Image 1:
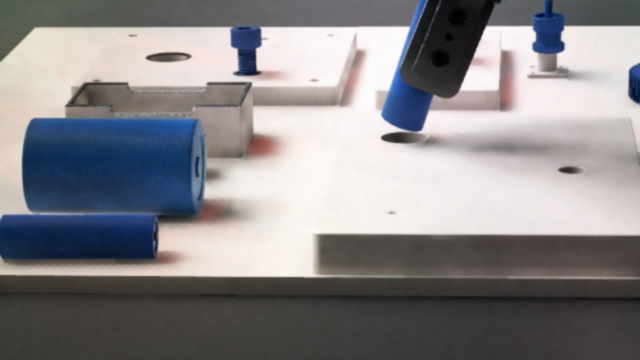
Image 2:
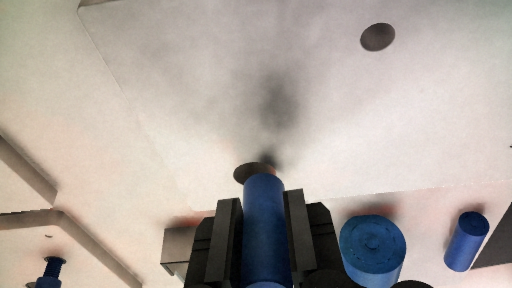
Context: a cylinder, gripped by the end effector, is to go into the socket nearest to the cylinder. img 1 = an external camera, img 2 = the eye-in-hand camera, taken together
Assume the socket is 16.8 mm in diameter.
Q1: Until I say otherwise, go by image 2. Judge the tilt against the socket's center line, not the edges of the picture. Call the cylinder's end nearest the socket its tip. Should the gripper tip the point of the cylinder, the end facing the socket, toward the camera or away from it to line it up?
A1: Toward the camera
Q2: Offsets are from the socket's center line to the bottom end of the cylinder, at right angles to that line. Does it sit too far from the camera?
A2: Yes.
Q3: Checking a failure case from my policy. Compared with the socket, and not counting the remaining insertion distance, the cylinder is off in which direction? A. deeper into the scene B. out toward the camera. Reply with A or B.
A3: A
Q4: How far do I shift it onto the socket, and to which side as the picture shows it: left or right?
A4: 3.5 mm to the left
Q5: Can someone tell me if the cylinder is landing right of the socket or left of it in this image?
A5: It's landing right of it.
